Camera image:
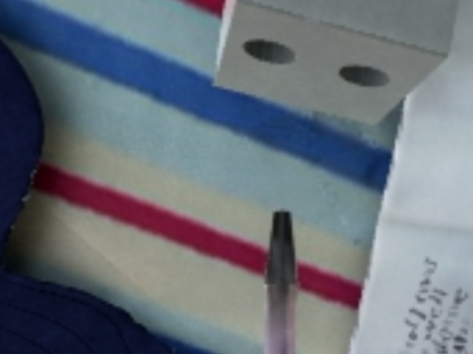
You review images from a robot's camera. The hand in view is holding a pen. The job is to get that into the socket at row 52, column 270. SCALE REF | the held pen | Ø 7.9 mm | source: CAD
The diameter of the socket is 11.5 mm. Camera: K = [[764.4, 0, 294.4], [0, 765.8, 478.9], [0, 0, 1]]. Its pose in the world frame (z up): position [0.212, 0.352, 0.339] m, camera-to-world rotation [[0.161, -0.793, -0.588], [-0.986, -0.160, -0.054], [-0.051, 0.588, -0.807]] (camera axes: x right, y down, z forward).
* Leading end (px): (282, 207)
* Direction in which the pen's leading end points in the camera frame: [0.02, -0.98, -0.20]
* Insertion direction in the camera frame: [0.17, -0.97, -0.15]
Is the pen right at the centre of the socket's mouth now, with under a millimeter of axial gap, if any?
No
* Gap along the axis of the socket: 29.3 mm
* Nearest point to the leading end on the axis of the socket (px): (248, 195)
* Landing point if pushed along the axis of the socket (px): (304, 70)
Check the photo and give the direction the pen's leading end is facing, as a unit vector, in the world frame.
[0.90, 0.15, -0.41]
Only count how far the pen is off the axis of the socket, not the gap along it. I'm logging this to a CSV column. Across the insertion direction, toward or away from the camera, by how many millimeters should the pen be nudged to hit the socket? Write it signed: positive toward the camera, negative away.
6.3
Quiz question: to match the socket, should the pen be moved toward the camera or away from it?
Toward it
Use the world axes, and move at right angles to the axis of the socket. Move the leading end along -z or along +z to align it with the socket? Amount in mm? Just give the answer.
+z, 5.9 mm
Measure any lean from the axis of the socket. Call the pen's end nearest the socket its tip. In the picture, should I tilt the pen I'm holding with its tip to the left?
No
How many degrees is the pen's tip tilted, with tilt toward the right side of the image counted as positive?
-8.6°
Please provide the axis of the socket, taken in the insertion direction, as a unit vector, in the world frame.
[0.89, 0.00, -0.46]
